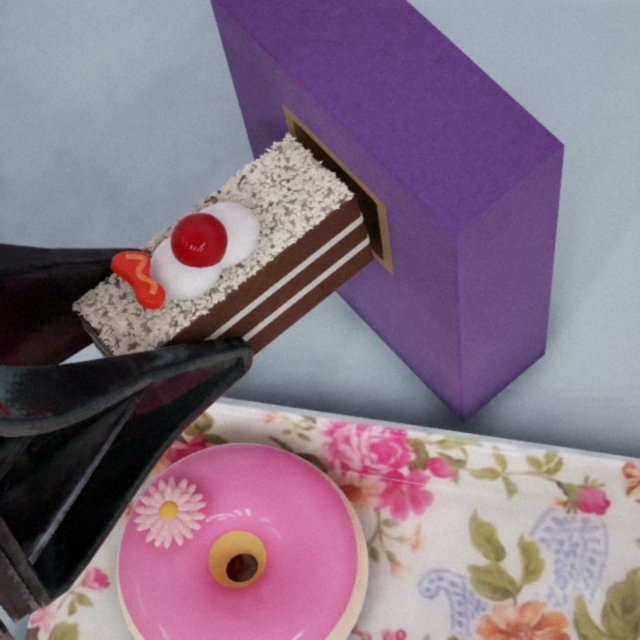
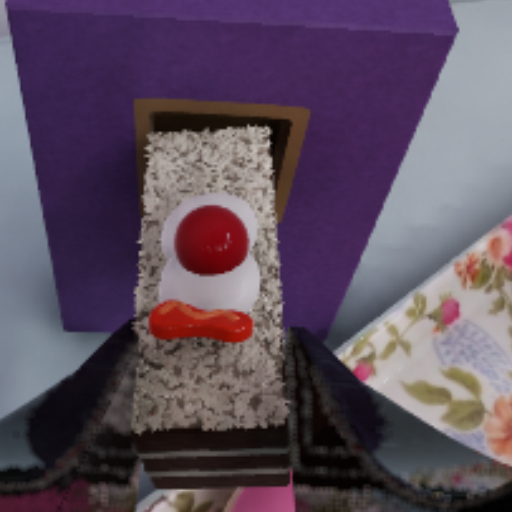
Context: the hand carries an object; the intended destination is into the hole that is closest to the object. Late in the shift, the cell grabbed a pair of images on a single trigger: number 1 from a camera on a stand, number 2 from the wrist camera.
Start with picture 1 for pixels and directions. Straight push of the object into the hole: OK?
Not yet. Roll the object 10 degrees clockwise, as seen from its back end. Then guide it straight in.
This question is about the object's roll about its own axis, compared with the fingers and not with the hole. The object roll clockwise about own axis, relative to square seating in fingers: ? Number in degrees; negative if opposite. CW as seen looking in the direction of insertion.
-6
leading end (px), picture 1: (334, 194)
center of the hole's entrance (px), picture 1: (339, 192)
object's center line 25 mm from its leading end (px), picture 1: (259, 251)
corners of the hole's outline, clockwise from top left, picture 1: (292, 118), (376, 202), (384, 262), (306, 182)
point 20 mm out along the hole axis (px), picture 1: (280, 239)
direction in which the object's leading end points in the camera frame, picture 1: [0.77, -0.61, 0.20]
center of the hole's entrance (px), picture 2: (215, 166)
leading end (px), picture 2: (213, 171)
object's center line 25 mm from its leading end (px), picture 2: (213, 252)
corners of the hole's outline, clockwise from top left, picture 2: (150, 110), (293, 118), (270, 214), (149, 208)
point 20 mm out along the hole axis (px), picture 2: (216, 231)
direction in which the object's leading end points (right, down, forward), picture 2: [0.01, -0.78, 0.62]
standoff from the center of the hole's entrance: 1 mm
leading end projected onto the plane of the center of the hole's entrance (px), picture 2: (213, 167)
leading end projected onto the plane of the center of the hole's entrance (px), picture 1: (338, 190)
